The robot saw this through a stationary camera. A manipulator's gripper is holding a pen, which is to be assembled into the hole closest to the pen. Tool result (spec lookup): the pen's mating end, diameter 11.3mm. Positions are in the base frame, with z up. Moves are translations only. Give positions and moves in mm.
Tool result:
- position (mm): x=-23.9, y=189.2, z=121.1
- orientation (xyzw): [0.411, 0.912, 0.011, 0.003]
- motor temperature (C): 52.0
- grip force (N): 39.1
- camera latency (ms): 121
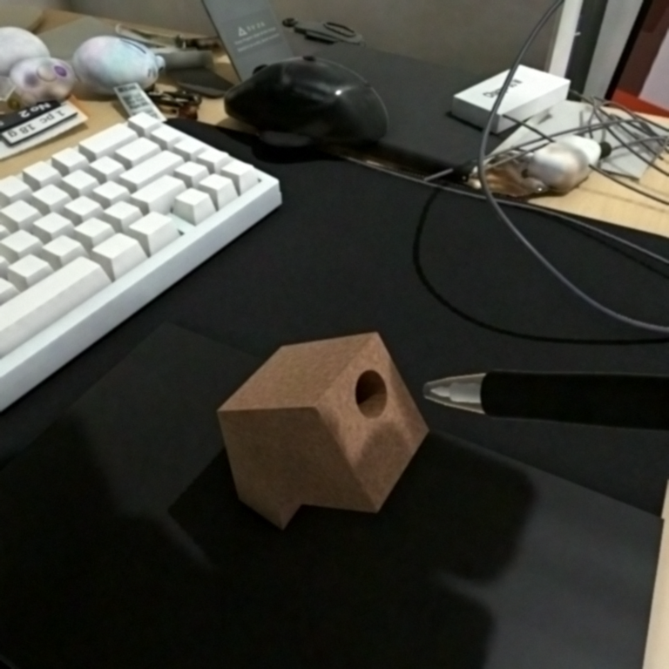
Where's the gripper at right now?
x=-23.9, y=189.2, z=121.1
